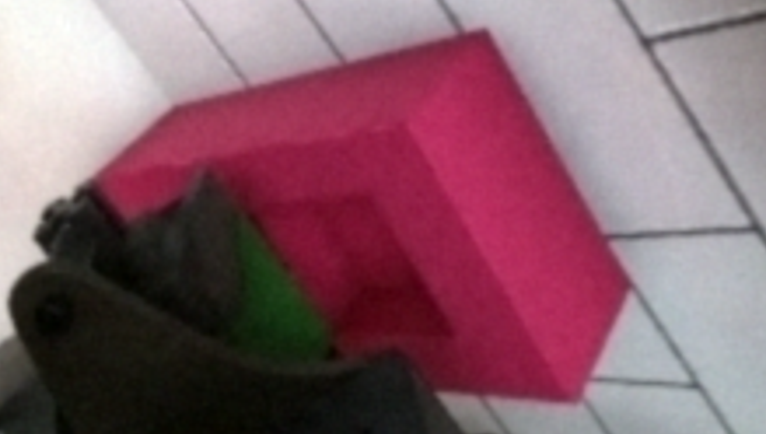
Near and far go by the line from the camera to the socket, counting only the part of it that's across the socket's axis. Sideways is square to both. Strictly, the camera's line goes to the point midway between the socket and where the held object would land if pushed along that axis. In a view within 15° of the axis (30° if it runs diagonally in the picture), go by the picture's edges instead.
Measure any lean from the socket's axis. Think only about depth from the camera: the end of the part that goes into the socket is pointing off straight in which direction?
Away from the camera
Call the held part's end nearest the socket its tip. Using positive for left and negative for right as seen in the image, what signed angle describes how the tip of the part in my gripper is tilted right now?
12°
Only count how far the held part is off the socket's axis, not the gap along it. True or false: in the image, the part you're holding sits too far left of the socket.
True
